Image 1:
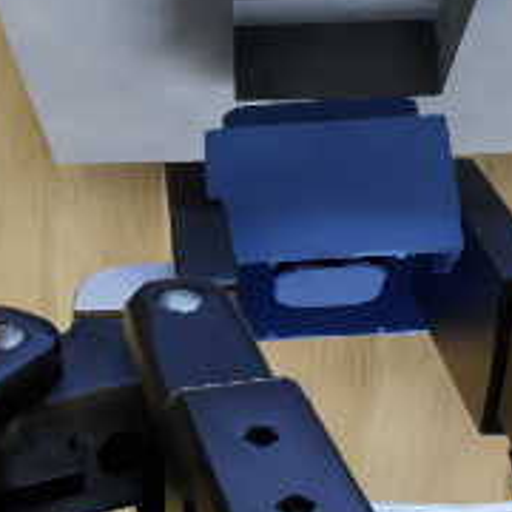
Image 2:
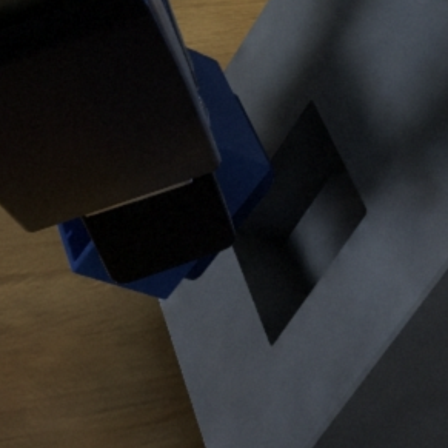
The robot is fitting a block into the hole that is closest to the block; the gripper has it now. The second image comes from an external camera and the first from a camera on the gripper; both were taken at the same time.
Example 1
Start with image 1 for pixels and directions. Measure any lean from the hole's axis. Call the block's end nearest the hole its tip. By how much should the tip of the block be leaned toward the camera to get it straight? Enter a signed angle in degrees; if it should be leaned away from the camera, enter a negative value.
5.6°
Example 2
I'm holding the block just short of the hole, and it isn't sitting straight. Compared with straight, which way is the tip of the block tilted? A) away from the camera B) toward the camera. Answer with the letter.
A
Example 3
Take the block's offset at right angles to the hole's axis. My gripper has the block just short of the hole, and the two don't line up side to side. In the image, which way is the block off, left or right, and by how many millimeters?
Left, 5.0 mm
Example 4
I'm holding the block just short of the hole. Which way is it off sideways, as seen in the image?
Left.
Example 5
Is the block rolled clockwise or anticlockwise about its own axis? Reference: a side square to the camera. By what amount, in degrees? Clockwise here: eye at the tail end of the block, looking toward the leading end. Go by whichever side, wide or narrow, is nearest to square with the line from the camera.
4.9° clockwise
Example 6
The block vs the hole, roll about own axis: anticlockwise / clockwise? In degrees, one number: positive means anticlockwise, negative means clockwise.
+0.7
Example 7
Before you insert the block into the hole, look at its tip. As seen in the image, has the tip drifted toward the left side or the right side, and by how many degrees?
The left side, 2.6 degrees
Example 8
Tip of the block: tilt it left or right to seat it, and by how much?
Right by 2.6°
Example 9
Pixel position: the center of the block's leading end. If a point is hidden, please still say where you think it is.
x=316, y=146
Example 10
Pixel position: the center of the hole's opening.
x=345, y=51
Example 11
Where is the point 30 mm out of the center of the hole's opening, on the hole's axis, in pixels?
x=356, y=245
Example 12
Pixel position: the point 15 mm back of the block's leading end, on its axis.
x=325, y=241
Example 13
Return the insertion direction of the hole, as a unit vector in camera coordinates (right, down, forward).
[0.00, -0.95, 0.32]
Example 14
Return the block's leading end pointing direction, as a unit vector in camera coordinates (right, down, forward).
[-0.02, -0.91, 0.42]
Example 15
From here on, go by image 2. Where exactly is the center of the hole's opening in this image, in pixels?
x=291, y=220
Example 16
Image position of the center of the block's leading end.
x=214, y=185
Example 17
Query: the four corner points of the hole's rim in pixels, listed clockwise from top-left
x=311, y=98, x=367, y=211, x=271, y=347, x=225, y=228
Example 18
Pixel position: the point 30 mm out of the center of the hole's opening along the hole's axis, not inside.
x=145, y=180
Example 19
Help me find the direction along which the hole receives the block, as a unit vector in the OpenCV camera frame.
[0.77, 0.24, 0.59]
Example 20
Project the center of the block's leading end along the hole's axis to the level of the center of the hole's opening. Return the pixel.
x=282, y=205
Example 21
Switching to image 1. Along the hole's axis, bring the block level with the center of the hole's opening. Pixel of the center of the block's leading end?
x=311, y=54
